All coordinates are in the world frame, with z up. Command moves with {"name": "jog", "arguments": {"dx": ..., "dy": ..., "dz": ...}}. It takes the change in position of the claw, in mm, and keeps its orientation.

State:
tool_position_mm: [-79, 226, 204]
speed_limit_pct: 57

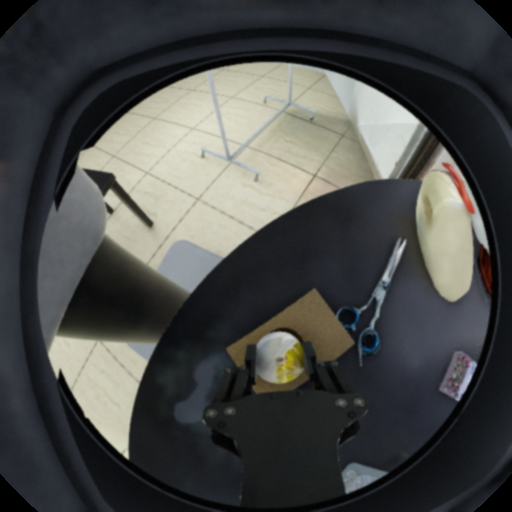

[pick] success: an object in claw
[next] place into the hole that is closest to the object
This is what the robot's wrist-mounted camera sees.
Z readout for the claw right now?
204 mm
